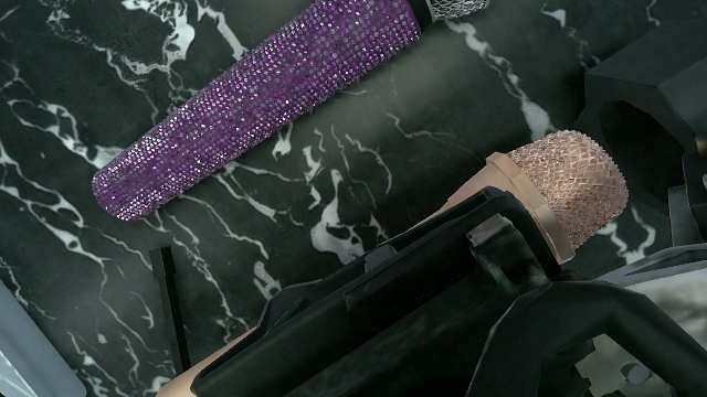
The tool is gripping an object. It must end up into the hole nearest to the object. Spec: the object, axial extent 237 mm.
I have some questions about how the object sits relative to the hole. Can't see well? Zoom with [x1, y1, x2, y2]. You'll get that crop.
[397, 0, 707, 310]
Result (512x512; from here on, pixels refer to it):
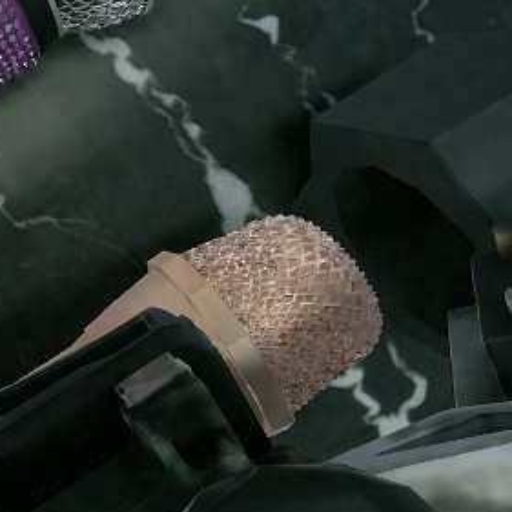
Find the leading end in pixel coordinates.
[338, 269]
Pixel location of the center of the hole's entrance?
[408, 255]
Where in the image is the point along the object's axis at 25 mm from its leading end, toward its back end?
[242, 326]
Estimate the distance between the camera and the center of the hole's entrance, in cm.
19.8 cm
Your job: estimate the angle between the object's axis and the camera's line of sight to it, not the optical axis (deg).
71 degrees
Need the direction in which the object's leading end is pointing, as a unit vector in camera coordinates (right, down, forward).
[0.82, -0.54, -0.19]
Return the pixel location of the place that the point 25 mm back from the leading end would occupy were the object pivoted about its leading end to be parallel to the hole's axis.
[241, 326]
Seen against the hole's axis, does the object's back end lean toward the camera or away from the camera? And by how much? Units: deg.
0 degrees
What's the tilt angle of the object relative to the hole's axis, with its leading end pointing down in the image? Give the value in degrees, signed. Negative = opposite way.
0
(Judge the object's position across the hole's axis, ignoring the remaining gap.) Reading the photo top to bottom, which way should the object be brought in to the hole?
Toward the bottom
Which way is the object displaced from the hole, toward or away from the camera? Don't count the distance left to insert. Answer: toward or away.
toward
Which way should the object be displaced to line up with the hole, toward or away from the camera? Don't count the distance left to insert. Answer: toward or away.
away
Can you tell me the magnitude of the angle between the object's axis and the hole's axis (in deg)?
0 degrees
